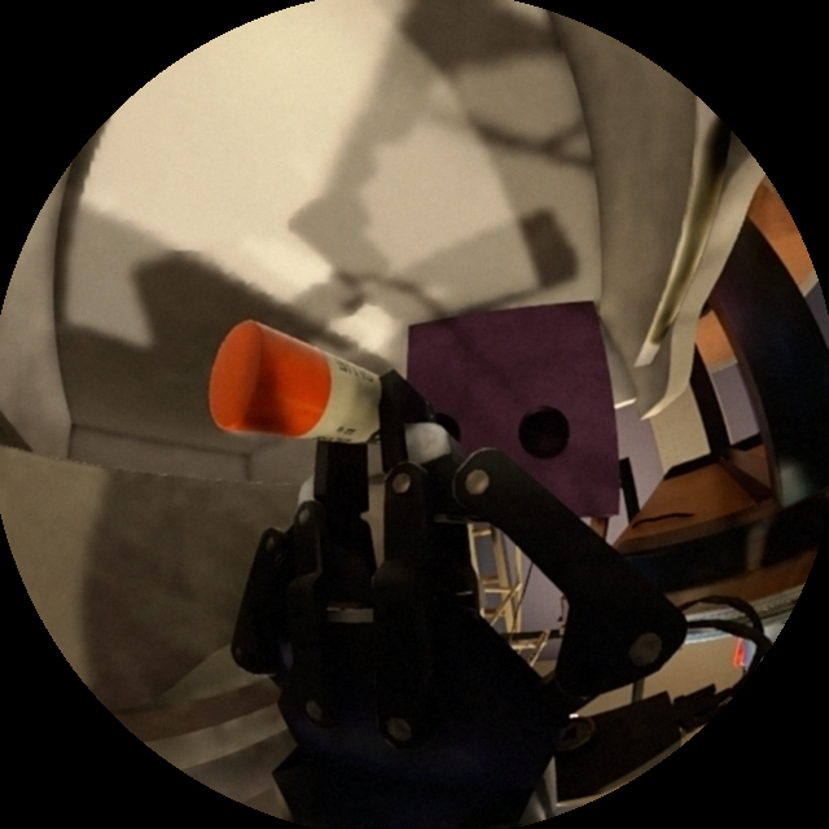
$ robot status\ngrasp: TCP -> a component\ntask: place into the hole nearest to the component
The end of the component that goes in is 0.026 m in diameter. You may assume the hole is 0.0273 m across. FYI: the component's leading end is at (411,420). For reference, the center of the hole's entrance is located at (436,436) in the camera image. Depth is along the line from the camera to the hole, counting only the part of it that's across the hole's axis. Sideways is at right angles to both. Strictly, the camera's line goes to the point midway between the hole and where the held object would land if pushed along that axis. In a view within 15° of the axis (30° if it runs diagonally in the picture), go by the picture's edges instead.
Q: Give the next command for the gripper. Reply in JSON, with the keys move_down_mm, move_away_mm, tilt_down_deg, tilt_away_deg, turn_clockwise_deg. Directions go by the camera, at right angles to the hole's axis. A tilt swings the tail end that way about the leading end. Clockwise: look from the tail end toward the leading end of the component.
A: {"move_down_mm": 2.3, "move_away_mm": -5.0, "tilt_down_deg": -5, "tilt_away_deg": 0, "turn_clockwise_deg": 0}

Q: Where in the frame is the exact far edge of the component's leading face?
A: (391,411)

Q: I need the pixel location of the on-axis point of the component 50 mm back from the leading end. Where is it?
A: (345,404)

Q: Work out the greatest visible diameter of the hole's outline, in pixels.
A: 49 px

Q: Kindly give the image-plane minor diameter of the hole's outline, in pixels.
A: 45 px

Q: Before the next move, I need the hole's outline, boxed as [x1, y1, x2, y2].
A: [413, 412, 459, 461]

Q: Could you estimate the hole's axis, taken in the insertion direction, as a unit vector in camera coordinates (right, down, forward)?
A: [0.41, 0.22, 0.89]

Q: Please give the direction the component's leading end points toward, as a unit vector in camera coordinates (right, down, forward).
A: [0.44, 0.13, 0.89]

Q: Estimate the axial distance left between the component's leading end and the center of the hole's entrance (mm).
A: 24.9 mm

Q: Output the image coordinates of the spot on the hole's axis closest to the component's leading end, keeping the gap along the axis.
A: (418,428)

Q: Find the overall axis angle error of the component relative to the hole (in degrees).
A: 5.4°
